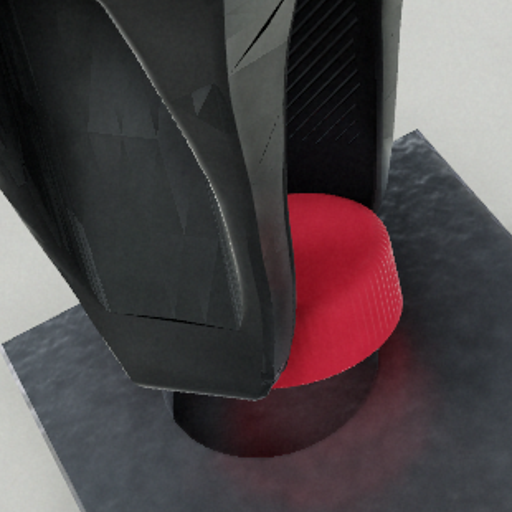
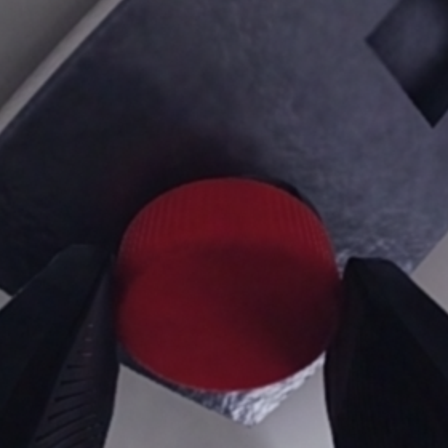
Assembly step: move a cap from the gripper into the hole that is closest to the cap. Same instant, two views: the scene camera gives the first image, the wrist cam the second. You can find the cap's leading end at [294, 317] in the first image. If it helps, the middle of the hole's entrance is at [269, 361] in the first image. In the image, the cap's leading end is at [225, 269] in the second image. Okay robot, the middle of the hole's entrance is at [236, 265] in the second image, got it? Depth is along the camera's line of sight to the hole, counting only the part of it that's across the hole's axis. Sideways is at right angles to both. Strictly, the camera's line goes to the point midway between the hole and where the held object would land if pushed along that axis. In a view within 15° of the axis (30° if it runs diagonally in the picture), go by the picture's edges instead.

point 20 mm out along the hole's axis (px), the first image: [240, 274]
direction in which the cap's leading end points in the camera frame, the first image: [0.18, 0.82, 0.54]
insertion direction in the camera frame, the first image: [0.14, 0.63, 0.76]
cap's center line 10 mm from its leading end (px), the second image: [227, 318]
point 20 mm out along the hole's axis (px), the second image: [285, 343]
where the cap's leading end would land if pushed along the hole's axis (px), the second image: [213, 248]
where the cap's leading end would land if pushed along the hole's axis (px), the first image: [301, 343]
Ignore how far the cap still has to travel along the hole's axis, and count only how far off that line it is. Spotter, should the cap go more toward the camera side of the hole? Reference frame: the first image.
Yes
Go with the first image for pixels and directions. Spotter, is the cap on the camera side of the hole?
No
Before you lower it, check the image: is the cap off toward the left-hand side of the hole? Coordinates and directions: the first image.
No
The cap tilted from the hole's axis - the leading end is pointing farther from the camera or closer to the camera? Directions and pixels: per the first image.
closer
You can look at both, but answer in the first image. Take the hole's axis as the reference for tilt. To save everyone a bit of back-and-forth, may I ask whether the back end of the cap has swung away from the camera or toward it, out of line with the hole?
Away
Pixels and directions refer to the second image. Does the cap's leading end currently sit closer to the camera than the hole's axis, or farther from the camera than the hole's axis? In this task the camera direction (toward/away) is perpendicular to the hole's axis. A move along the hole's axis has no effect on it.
closer
